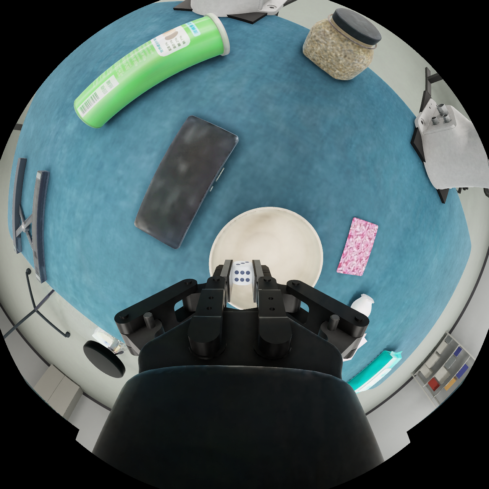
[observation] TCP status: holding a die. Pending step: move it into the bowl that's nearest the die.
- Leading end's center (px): (242, 269)
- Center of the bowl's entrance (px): (268, 267)
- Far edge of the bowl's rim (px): (276, 311)
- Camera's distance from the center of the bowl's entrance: 17.4 cm
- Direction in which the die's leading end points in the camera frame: [-0.02, -0.19, 0.98]
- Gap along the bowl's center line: 4 mm
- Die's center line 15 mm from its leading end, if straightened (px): (242, 276)
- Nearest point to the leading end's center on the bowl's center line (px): (269, 269)
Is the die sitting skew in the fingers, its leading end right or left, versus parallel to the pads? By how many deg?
Left, 1 deg
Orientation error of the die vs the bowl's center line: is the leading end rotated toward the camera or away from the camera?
Away
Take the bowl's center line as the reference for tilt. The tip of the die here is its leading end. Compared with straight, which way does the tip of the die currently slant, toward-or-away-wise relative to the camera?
Away from the camera
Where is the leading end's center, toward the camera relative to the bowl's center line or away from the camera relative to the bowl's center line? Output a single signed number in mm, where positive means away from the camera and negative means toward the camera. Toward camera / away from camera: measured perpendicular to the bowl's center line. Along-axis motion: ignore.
-6
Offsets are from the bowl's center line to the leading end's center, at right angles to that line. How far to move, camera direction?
6 mm away from the camera.
